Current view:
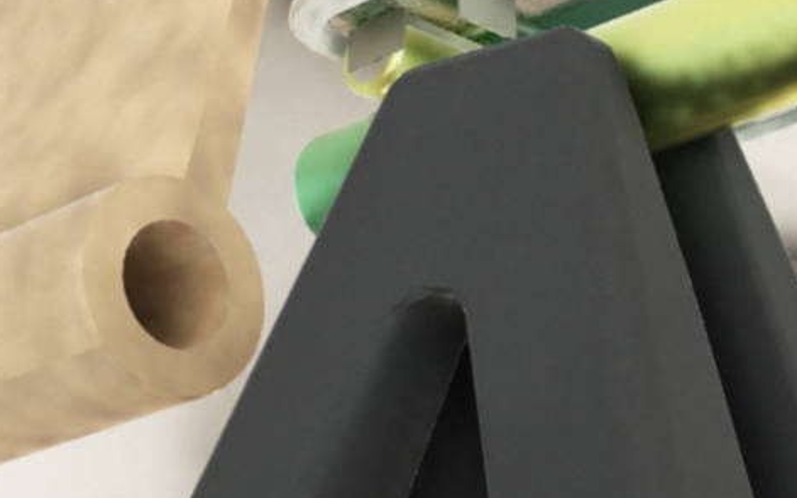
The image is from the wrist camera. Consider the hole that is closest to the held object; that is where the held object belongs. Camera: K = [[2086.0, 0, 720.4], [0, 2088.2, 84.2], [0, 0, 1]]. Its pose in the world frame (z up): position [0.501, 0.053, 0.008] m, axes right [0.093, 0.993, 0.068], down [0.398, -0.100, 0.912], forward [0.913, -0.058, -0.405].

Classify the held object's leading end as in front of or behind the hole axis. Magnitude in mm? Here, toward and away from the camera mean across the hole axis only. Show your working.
Leading end at [326, 198], hole at [177, 284]
Gap along the axis ≈ 17.6 mm
Pushed straight in, it lands at [143, 269]
Its miss has a component of 26.0 px toward the viewer
Scale that way ≈ 11.56 px/mm
Offset = 26.0 / 11.56 = 2.2 mm
=> in front, 2.2 mm
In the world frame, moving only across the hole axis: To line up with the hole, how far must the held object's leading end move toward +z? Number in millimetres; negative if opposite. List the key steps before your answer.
Move toward the bottom of the picture ≈ 1.7 mm, along [0.41, 0.26, 0.87]
Move away from the viewer ≈ 2.2 mm, along [0.74, 0.46, -0.49]
z: 1.7 × 0.87 + 2.2 × -0.49 = 0.4 mm
=> 0.4
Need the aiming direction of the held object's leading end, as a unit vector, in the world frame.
[0.52, -0.85, -0.01]
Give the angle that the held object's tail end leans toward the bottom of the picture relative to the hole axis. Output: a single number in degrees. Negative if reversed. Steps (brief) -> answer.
Leading end at [326, 198]
30 mm back along its center line: [711, 58]
If it were straight, that would be at [708, 50]
The difference has a component of 9.0 px toward the bottom of the picture
At about 18.42 px/mm, that's 9.0 / 18.42 = 0.5 mm
Its tail end leans asin(0.5 / 30) = 1° that way, so its leading end points toward the top of the picture
=> 1
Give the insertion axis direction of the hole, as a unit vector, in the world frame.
[0.53, -0.85, 0.00]
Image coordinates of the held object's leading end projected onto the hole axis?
[360, 215]
